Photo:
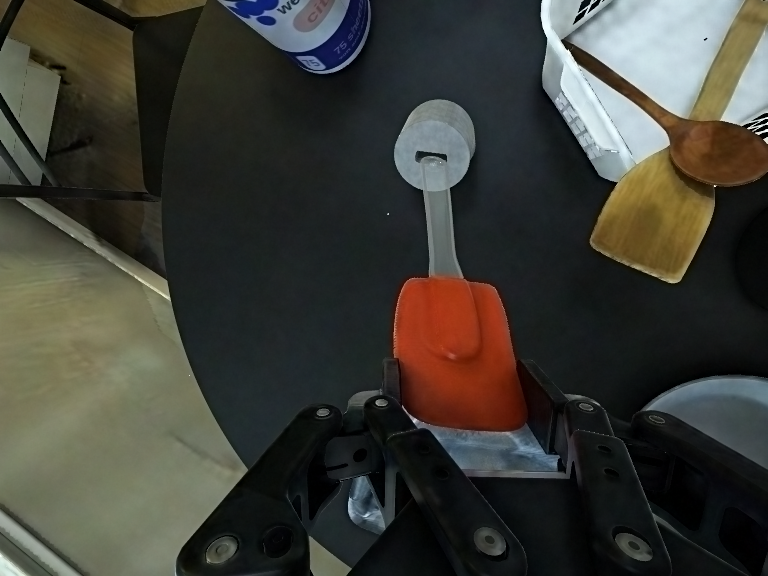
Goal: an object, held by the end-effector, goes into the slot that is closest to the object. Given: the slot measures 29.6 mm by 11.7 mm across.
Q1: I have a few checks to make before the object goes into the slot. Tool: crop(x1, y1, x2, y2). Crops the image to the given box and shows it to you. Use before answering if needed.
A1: crop(400, 130, 500, 230)
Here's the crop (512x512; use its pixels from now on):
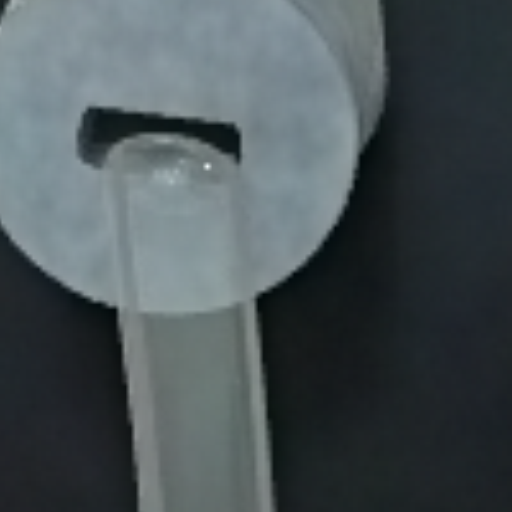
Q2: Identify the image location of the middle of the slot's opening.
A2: (158,146)
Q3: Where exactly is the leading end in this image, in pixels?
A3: (165,144)
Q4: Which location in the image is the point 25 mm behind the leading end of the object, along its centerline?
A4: (173,208)
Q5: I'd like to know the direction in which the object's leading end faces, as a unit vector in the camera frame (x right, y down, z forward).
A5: [0.04, -0.69, 0.73]
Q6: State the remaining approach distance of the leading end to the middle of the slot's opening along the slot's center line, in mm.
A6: 3.1 mm
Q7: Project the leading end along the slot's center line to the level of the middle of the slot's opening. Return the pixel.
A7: (168,135)
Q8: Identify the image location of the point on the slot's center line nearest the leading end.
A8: (155,154)
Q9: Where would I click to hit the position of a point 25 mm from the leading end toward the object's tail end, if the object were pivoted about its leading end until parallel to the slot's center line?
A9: (140,219)
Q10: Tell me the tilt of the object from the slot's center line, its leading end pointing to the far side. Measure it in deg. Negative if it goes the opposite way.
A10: +8
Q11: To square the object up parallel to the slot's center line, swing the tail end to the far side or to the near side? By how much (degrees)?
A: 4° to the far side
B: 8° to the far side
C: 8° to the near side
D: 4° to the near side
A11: B
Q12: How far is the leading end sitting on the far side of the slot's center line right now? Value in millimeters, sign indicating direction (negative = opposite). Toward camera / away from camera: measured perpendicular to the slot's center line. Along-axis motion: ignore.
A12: -2.4
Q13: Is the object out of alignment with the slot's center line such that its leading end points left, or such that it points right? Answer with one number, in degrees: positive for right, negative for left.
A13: -11
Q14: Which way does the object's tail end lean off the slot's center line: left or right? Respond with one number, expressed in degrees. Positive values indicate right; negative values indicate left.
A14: +11
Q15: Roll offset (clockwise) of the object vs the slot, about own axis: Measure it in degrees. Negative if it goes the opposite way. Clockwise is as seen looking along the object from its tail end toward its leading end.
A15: +3
